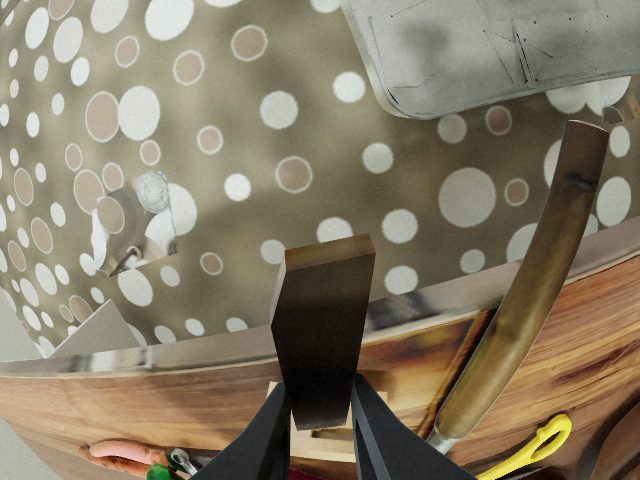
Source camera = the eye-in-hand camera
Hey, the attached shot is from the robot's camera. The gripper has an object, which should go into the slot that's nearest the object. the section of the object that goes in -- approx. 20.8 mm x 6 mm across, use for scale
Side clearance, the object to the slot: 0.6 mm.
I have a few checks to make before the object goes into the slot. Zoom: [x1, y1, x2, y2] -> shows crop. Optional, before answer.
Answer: [210, 290, 400, 480]
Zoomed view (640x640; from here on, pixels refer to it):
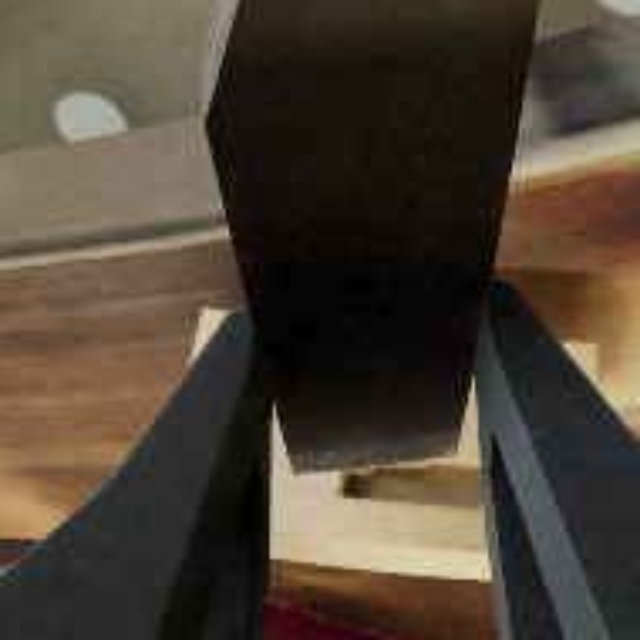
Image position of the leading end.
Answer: (372, 445)
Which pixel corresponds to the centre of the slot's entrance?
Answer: (410, 482)
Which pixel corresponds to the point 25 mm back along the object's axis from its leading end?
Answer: (370, 373)
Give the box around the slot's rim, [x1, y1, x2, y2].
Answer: [336, 454, 483, 509]
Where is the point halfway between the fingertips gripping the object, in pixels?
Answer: (370, 337)
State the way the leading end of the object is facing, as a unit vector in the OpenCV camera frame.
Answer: [0.01, 0.77, 0.64]
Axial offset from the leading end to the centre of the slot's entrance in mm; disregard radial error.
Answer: 34 mm
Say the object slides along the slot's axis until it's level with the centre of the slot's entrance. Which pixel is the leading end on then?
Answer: (378, 514)
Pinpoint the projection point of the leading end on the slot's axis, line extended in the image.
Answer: (410, 407)
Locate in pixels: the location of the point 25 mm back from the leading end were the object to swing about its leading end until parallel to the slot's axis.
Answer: (365, 372)
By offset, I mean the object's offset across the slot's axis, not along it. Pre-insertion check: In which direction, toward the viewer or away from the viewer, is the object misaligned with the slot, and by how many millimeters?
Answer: Toward the viewer, 5 mm
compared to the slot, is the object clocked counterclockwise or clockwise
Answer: counterclockwise
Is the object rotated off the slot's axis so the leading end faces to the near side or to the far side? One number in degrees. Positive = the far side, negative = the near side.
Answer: 0
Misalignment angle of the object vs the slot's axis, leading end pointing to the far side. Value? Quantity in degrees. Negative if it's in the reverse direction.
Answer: 0
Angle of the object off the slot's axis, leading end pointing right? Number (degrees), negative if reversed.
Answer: -1
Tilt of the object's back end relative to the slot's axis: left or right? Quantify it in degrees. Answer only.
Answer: 1° right
